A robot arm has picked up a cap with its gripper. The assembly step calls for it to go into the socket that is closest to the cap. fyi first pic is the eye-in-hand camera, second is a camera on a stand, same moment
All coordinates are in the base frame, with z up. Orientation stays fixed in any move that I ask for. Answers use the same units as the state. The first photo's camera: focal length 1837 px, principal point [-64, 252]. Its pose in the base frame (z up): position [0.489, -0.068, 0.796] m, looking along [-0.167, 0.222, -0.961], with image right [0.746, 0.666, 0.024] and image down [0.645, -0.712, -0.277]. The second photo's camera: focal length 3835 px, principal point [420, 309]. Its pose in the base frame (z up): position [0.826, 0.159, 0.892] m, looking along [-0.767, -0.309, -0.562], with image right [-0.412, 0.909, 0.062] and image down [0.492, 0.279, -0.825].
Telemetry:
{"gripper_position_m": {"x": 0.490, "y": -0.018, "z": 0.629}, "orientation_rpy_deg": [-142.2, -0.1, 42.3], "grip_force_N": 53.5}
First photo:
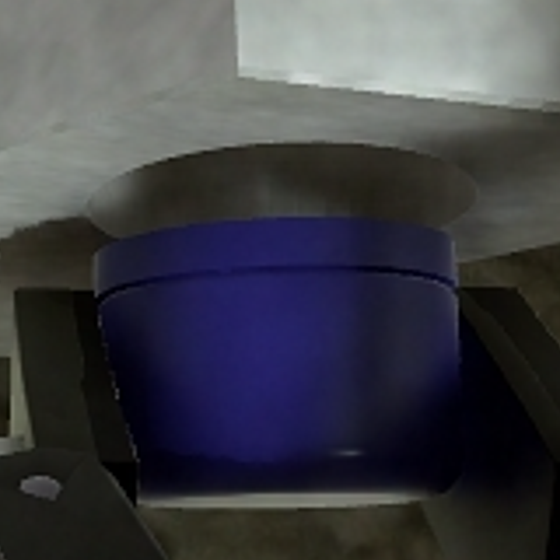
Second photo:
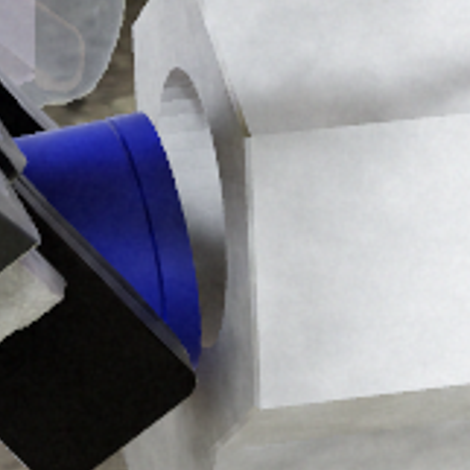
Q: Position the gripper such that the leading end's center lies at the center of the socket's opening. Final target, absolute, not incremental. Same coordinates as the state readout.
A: {"x": 0.488, "y": -0.016, "z": 0.633}
